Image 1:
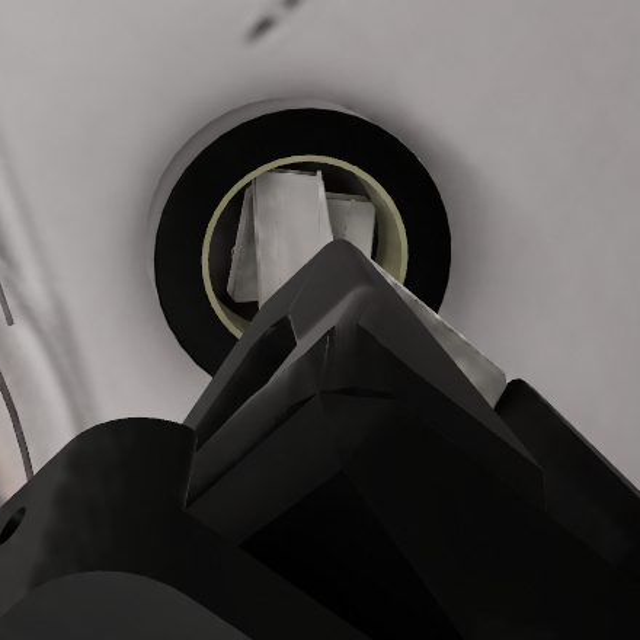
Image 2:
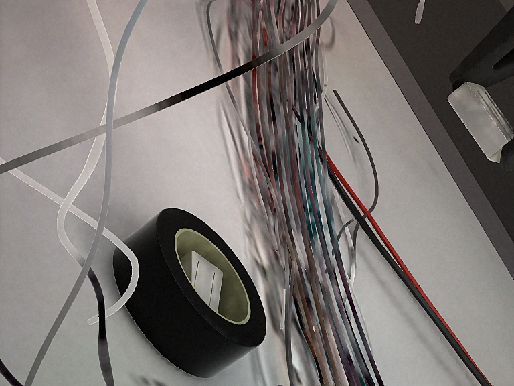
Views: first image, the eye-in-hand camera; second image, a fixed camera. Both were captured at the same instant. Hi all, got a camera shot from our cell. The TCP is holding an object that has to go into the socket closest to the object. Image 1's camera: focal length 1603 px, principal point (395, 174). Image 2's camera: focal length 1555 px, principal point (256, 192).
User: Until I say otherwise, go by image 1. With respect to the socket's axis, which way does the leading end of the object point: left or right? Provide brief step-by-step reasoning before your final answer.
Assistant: Leading end at (376, 367)
10 mm back along its center line: (397, 393)
If it were straight, that would be at (394, 389)
The difference has a component of 2.7 px right
At about 8.27 px/mm, that's 2.7 / 8.27 = 0.3 mm
Its rear end leans asin(0.3 / 10) = 2° that way, so its leading end points left
Answer: left
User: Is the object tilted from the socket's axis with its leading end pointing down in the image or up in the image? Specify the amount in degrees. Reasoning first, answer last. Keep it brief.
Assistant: Leading end at (376, 367)
10 mm back along its center line: (397, 393)
If it were straight, that would be at (394, 389)
The difference has a component of 3.6 px down in the image
At about 8.21 px/mm, that's 3.6 / 8.21 = 0.4 mm
Its rear end leans asin(0.4 / 10) = 2° that way, so its leading end points up in the image
Answer: 2° up
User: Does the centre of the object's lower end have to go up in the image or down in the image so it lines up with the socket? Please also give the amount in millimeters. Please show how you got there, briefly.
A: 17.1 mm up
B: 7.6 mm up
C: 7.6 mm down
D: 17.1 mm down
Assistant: Leading end at (376, 367), socket at (306, 258)
Gap along the axis ≈ 105.0 mm
Pushed straight in, it lands at (255, 221)
Its miss has a component of 39.9 px up in the image
Scale that way ≈ 5.23 px/mm
Offset = 39.9 / 5.23 = 7.6 mm
Answer: C
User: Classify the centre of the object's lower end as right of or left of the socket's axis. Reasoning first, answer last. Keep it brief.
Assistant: Leading end at (376, 367), socket at (306, 258)
Gap along the axis ≈ 105.0 mm
Pushed straight in, it lands at (255, 221)
Its miss has a component of 51.0 px left
Scale that way ≈ 5.27 px/mm
Offset = 51.0 / 5.27 = 9.7 mm
Answer: left
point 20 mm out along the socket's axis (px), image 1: (326, 280)
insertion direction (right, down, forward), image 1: [-0.23, -0.15, 0.96]
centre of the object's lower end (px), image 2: (475, 130)
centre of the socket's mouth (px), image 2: (213, 275)
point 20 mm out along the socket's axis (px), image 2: (257, 243)
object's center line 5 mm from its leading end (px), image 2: (487, 120)
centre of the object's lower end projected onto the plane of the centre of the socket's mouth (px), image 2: (229, 306)
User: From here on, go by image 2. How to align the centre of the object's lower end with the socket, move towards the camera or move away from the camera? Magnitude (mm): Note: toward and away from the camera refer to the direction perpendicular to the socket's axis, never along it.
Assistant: 3.8 mm away
